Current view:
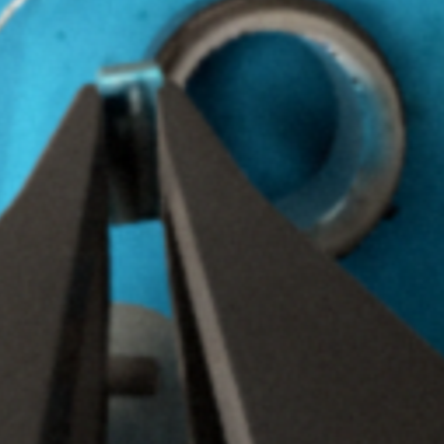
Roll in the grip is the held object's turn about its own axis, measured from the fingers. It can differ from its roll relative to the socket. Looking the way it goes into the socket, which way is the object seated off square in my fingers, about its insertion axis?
Counterclockwise

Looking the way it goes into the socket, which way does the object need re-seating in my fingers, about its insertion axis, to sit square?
Clockwise

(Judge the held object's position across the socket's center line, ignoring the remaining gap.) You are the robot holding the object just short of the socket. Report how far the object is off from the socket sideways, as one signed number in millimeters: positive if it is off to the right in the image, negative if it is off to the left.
+2.2 mm

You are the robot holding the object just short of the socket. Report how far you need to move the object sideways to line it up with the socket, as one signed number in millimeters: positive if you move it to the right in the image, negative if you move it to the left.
-2.2 mm

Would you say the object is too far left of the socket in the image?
No

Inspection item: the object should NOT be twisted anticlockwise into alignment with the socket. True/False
True

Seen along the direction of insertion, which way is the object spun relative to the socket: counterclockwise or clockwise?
It's spun counterclockwise.

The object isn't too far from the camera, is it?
Yes, it is.

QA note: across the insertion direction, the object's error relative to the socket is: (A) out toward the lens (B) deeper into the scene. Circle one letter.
B

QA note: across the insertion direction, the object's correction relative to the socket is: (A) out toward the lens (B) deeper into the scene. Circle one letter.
A

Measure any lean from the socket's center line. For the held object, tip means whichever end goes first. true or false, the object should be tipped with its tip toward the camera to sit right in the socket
true

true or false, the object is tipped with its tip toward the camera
false

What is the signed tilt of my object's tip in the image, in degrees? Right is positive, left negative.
3°

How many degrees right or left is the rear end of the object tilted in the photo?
3° left.
